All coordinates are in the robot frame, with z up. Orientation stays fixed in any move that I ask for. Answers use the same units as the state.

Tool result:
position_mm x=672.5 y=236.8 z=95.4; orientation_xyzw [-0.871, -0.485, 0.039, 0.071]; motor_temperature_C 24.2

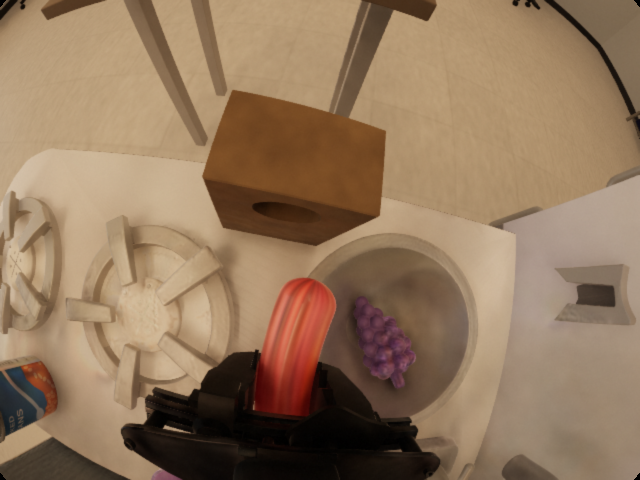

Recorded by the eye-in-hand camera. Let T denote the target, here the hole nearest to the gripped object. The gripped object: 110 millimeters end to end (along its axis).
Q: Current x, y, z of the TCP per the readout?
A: x=672.5 y=236.8 z=95.4
